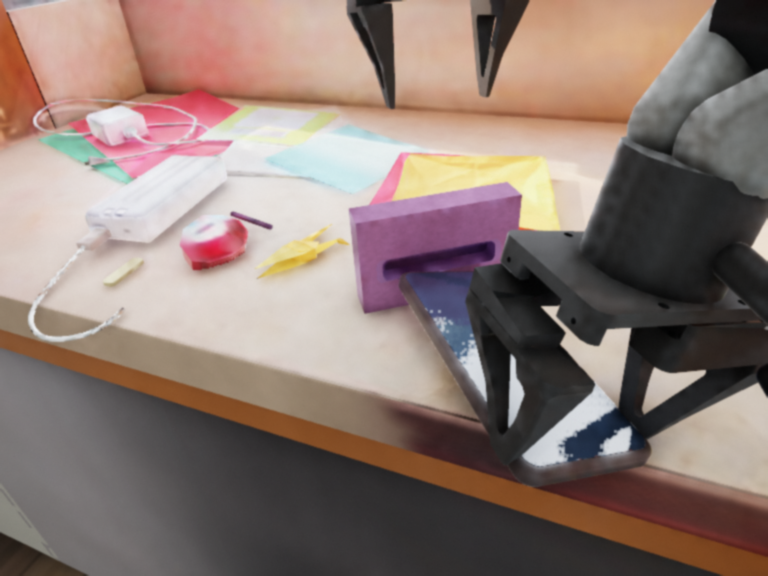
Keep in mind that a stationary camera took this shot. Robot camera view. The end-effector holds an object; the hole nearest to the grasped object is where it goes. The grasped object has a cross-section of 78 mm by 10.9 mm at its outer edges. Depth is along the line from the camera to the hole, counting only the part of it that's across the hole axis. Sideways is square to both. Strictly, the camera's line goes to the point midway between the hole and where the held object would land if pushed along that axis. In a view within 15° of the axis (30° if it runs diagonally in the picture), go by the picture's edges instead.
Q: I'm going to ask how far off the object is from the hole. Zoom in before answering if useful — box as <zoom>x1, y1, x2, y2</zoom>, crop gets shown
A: <zoom>330, 240, 640, 550</zoom>
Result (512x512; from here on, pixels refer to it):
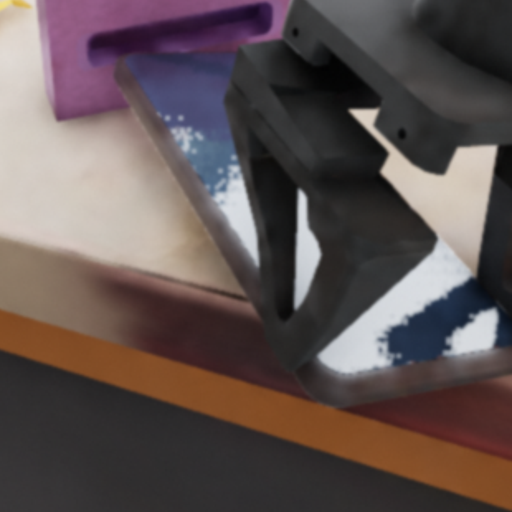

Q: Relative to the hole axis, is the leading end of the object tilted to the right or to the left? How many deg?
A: 3° left

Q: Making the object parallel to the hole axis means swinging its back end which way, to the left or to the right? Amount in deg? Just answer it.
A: 3° left

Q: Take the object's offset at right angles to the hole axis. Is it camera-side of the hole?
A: No.

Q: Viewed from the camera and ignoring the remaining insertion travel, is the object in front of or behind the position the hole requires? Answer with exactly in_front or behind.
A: behind

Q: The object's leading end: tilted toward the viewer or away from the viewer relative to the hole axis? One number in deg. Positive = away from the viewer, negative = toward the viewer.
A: -3

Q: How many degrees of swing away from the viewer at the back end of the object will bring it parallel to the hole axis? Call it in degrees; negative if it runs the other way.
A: -3

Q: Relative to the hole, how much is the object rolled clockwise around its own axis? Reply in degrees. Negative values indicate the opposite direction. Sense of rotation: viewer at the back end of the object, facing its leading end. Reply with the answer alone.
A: 14

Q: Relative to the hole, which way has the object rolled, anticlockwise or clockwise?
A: Clockwise
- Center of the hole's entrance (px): [181, 34]
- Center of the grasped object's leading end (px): [191, 59]
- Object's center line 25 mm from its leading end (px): [216, 91]
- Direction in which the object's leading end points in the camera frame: [-0.32, -0.55, 0.77]
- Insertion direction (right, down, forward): [-0.25, -0.54, 0.80]
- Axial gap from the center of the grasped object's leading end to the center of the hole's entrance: 4.8 mm
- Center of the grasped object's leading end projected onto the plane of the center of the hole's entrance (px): [187, 53]
